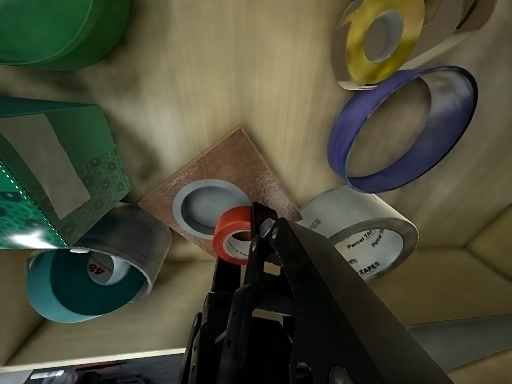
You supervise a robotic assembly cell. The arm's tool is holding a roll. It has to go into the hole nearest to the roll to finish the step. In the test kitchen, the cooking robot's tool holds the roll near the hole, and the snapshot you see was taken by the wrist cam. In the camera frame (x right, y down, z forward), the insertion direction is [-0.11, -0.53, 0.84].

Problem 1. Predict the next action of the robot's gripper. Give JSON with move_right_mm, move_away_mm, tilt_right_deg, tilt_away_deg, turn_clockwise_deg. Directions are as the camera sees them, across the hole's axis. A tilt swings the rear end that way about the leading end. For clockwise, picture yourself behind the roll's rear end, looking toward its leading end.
{"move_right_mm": -28.6, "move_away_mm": -13.7, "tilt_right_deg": 4, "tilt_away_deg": 0, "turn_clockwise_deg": 0}
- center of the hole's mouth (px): (214, 213)
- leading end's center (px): (246, 228)
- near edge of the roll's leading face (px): (248, 205)
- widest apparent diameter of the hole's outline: 65 px
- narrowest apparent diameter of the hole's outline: 49 px
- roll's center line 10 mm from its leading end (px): (245, 237)
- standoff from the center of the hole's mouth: 4.8 mm
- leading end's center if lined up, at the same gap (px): (213, 216)
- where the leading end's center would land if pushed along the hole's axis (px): (245, 225)
